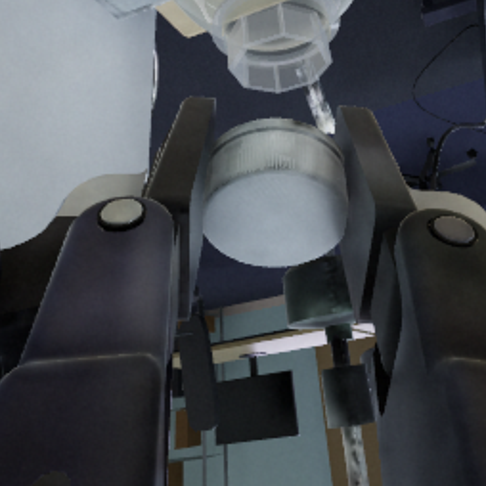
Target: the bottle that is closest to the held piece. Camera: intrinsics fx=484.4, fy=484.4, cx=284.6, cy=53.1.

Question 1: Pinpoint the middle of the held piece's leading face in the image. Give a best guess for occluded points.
(275,172)
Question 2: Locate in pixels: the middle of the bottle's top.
(280,65)
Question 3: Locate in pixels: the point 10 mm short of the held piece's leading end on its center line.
(275,213)
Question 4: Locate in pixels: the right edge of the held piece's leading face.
(346,167)
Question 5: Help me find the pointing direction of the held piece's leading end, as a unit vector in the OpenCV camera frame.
[-0.02, -0.53, 0.85]
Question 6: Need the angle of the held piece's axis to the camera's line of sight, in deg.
46 degrees
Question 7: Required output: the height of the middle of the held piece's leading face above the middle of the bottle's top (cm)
2.39 cm
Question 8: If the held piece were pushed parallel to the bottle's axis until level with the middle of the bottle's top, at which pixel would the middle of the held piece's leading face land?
(264,74)
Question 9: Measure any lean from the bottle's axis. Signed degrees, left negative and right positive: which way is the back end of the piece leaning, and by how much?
-4°
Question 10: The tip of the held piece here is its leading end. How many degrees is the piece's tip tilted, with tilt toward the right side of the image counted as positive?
4°
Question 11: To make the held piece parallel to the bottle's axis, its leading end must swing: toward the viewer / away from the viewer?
toward
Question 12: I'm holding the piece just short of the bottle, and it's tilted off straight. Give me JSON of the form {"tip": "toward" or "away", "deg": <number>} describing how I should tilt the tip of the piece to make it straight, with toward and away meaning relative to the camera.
{"tip": "toward", "deg": 22}
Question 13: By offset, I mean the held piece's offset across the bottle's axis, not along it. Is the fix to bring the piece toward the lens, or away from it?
Toward the lens, 2.8 mm.
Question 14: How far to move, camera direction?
2.8 mm toward the camera.
